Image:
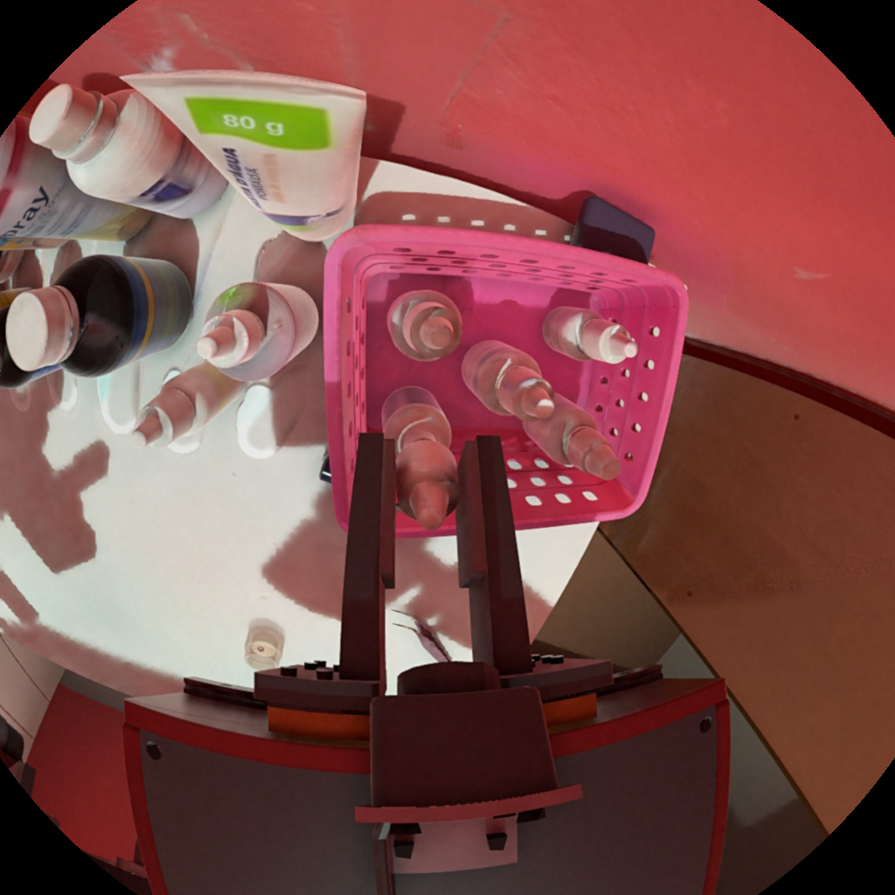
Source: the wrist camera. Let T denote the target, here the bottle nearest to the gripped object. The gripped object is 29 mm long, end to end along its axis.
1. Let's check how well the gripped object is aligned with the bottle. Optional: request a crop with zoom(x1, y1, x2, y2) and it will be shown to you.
zoom(330, 370, 500, 540)
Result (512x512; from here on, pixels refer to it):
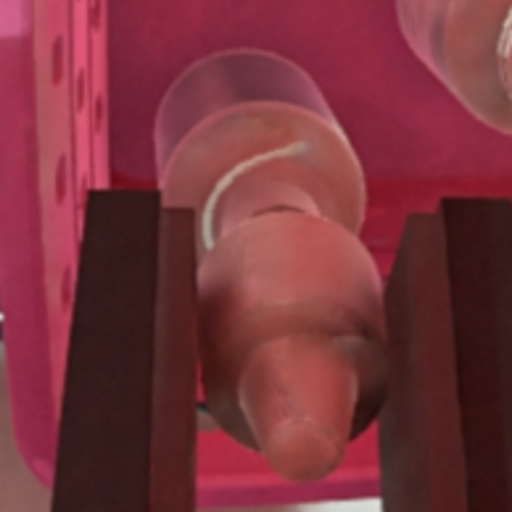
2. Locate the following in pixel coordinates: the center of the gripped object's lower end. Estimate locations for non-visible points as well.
[286, 295]
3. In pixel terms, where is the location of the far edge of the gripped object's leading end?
[309, 373]
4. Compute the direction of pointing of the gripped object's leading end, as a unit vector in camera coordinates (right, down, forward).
[-0.10, -0.41, 0.91]
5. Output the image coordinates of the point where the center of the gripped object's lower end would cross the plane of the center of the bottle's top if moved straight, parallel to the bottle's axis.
[257, 197]
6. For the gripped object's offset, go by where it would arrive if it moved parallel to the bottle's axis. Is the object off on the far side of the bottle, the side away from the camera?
No
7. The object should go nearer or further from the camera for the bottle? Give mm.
Further, 8.4 mm.
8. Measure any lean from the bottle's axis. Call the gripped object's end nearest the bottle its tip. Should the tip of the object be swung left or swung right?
It should be swung left.
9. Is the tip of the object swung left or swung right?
It's swung right.
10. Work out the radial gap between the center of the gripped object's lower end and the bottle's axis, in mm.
8.4
